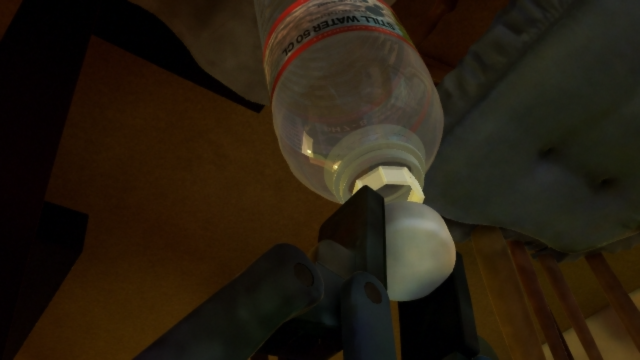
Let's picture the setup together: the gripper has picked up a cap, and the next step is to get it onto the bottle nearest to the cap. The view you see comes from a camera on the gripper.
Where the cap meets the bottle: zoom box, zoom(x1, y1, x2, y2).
zoom(300, 160, 490, 350)
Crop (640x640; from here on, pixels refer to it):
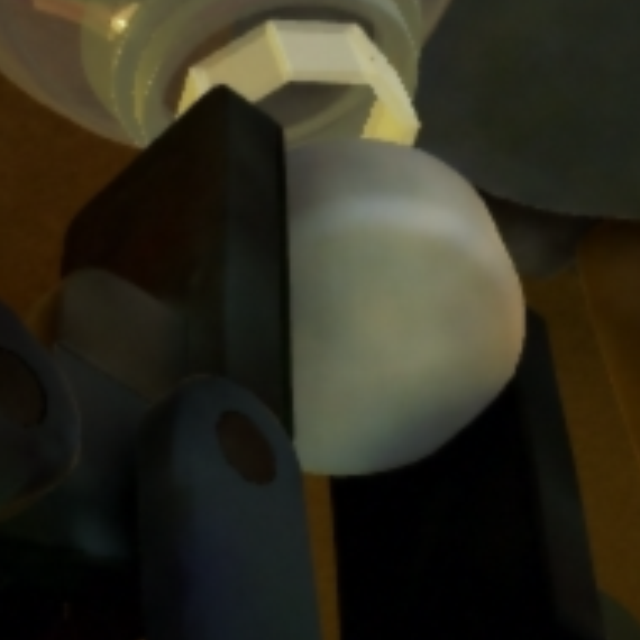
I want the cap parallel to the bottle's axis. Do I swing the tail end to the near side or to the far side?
Far side
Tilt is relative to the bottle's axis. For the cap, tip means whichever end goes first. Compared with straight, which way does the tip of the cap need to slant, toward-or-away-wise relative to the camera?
Toward the camera
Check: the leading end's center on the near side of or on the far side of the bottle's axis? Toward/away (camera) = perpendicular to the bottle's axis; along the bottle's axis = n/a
Near side
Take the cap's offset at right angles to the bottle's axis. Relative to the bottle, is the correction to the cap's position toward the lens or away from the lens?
Away from the lens
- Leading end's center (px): (337, 278)
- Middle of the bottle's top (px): (302, 155)
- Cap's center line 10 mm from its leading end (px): (361, 345)
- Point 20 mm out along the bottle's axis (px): (360, 312)
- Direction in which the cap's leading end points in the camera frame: [-0.07, -0.45, 0.89]
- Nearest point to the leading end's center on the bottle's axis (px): (356, 303)
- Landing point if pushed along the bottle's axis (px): (284, 130)
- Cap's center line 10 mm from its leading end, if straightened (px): (369, 366)
